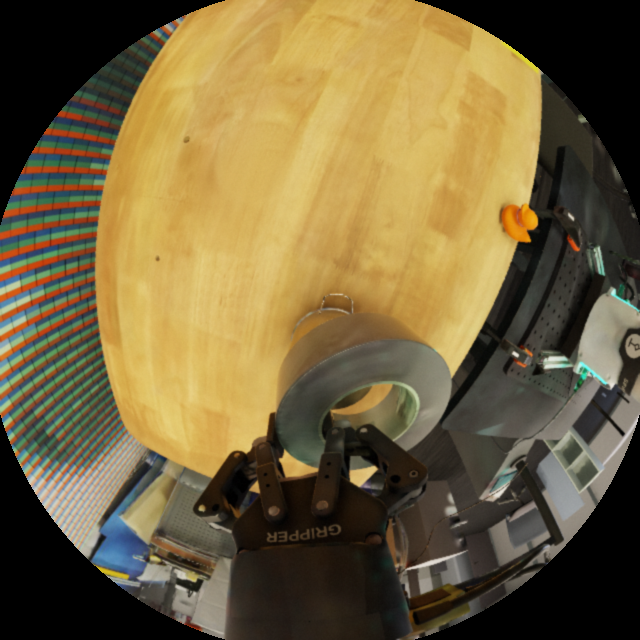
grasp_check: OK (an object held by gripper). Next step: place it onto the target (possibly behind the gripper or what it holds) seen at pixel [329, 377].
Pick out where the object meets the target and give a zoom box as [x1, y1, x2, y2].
[240, 230, 500, 490]
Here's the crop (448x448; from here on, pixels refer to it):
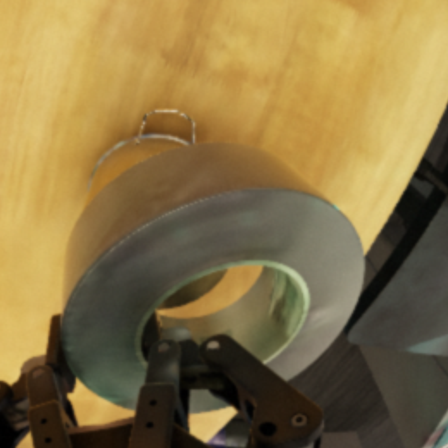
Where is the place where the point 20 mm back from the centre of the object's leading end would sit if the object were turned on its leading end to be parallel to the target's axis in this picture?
[203, 293]
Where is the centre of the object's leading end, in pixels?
[200, 267]
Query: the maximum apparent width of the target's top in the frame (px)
158
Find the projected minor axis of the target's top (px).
127
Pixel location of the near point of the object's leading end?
[194, 142]
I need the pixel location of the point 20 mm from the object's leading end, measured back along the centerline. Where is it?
[210, 293]
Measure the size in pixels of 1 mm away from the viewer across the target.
1.4
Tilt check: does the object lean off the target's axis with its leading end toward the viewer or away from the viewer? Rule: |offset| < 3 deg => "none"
none
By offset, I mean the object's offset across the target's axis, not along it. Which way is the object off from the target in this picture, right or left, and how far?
Right, 24 mm
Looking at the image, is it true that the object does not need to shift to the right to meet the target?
Yes
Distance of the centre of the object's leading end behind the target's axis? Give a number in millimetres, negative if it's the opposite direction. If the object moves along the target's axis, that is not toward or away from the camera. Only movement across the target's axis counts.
-1
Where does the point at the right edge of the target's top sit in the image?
[234, 247]
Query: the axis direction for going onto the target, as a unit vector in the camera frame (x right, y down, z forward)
[0.03, -0.38, 0.93]
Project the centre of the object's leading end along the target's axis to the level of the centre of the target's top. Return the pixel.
[197, 250]
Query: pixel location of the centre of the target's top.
[154, 254]
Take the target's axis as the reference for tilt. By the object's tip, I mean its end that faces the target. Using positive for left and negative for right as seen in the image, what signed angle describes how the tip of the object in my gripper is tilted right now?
8.9°
